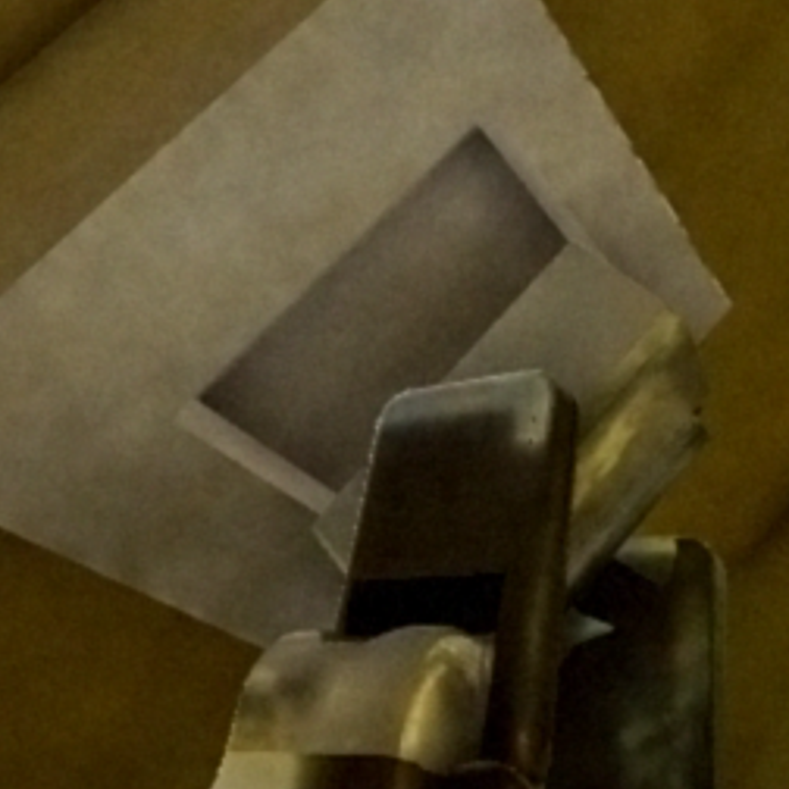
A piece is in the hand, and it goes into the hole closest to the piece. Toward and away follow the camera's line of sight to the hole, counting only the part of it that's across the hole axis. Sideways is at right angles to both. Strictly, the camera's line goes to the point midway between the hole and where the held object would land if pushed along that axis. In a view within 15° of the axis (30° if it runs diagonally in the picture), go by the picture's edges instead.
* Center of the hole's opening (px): (445, 357)
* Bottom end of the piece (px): (524, 450)
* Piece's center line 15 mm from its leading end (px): (600, 520)
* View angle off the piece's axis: 54°
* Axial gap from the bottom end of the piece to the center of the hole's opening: 2.3 mm
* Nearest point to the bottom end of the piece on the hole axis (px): (456, 368)
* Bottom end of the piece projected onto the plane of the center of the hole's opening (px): (514, 439)

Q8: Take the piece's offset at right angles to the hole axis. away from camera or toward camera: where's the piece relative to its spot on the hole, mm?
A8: away from camera, 19.7 mm

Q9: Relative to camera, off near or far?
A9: Far

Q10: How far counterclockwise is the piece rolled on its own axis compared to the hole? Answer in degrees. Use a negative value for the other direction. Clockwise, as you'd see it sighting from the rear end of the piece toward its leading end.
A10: 0

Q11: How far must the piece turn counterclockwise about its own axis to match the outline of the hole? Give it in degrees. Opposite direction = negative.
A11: 0

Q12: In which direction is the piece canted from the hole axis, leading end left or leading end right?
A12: Left

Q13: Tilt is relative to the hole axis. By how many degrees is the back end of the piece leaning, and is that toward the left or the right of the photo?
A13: 2°, toward the right.

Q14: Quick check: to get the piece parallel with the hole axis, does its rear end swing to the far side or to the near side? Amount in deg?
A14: Near side, 1°
